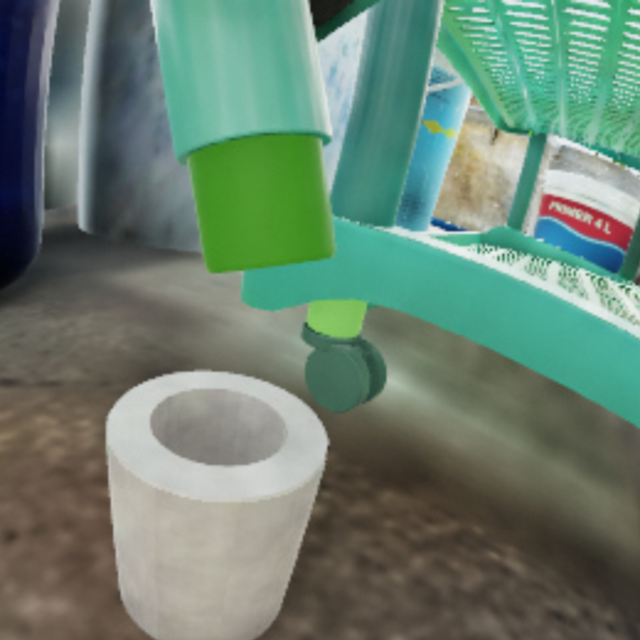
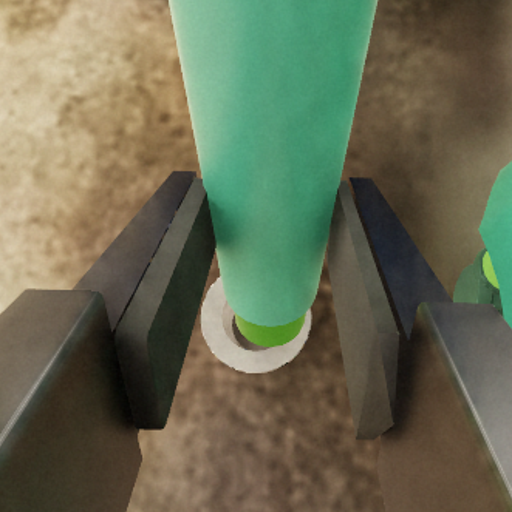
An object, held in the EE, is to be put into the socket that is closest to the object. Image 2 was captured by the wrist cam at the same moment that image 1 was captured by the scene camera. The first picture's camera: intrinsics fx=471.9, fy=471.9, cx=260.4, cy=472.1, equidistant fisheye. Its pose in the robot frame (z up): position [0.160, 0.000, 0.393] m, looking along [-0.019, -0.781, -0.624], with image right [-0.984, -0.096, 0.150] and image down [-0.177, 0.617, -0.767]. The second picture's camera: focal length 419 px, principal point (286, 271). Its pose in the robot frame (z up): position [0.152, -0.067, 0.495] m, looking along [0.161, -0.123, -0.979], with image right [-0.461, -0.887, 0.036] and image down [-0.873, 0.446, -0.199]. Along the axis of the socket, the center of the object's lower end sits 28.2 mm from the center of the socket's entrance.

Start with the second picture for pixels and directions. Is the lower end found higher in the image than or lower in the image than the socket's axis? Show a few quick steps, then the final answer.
Lower end at (270, 315), socket at (256, 316)
Gap along the axis ≈ 28.2 mm
Pushed straight in, it lands at (270, 323)
Its miss has a component of 6.7 px down in the image
Scale that way ≈ 2.84 px/mm
Offset = 6.7 / 2.84 = 2.4 mm
Answer: Lower

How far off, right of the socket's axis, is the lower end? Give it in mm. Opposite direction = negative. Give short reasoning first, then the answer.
Lower end at (270, 315), socket at (256, 316)
Gap along the axis ≈ 28.2 mm
Pushed straight in, it lands at (270, 323)
Its miss has a component of 14.2 px right
Scale that way ≈ 2.84 px/mm
Offset = 14.2 / 2.84 = 5.0 mm
Answer: 5.0

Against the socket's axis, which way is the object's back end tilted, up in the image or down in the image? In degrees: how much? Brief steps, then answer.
Lower end at (270, 315)
50 mm back along its center line: (271, 198)
If it were straight, that would be at (269, 287)
The difference has a component of 93.1 px up in the image
At about 5.46 px/mm, that's 93.1 / 5.46 = 17.1 mm
Its back end leans asin(17.1 / 50) = 20° that way, so its lower end points down in the image
Answer: Up, 20°
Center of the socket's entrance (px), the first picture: (219, 422)
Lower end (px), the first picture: (271, 263)
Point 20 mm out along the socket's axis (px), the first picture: (232, 314)
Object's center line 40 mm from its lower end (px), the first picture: (233, 26)
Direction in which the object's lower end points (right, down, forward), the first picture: [0.14, 0.87, 0.47]
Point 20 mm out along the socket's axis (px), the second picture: (254, 310)
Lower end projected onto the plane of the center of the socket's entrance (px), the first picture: (246, 417)

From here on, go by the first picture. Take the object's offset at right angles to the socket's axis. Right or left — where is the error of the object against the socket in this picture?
Right

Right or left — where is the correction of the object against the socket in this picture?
Left
